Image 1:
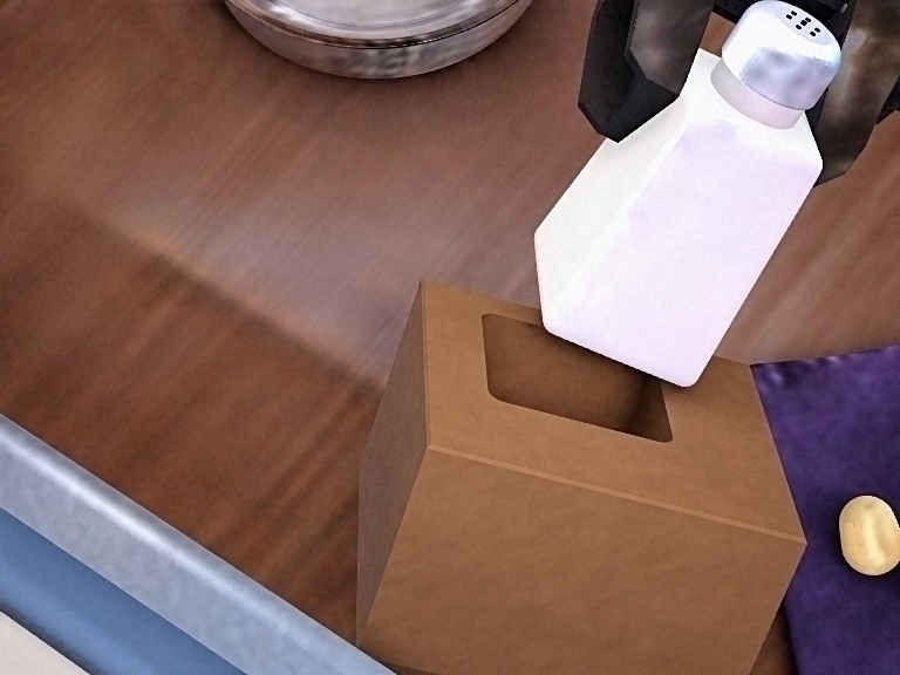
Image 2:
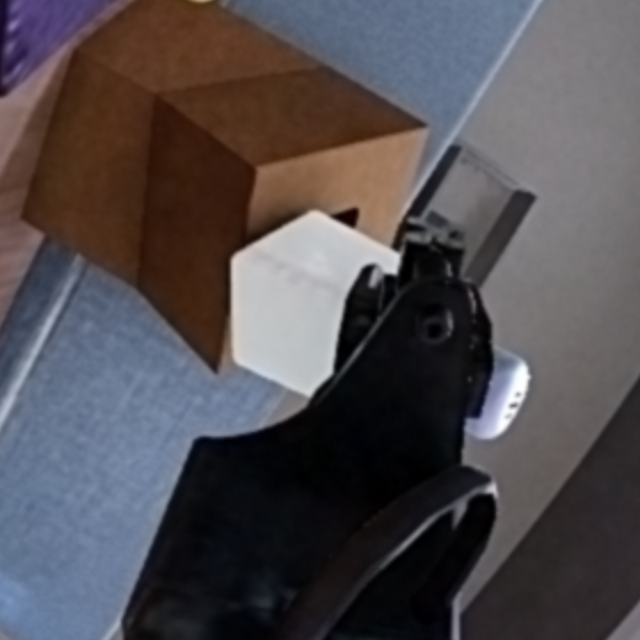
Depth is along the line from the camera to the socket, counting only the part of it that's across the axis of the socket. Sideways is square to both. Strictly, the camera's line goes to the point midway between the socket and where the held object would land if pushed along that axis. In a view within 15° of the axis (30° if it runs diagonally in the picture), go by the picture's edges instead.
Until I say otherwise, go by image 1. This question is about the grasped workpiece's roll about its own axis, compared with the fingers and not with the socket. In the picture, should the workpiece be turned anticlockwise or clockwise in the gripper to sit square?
clockwise
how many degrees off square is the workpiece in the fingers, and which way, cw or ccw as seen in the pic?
7° ccw
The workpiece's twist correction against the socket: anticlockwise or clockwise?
The twist correction is clockwise.
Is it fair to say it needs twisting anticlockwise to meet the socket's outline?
No
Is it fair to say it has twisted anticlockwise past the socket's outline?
Yes
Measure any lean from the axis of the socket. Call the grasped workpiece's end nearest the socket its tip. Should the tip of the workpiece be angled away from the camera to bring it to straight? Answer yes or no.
no
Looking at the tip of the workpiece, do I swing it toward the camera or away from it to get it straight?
Toward
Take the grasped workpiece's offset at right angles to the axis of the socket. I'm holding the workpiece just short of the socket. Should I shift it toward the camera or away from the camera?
I should shift it toward the camera.
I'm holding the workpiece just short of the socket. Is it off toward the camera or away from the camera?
It's off away from the camera.
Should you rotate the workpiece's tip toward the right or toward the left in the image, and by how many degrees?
Toward the right, 12°
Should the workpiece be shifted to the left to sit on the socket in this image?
Yes
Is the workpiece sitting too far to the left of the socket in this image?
No
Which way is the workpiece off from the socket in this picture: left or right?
right
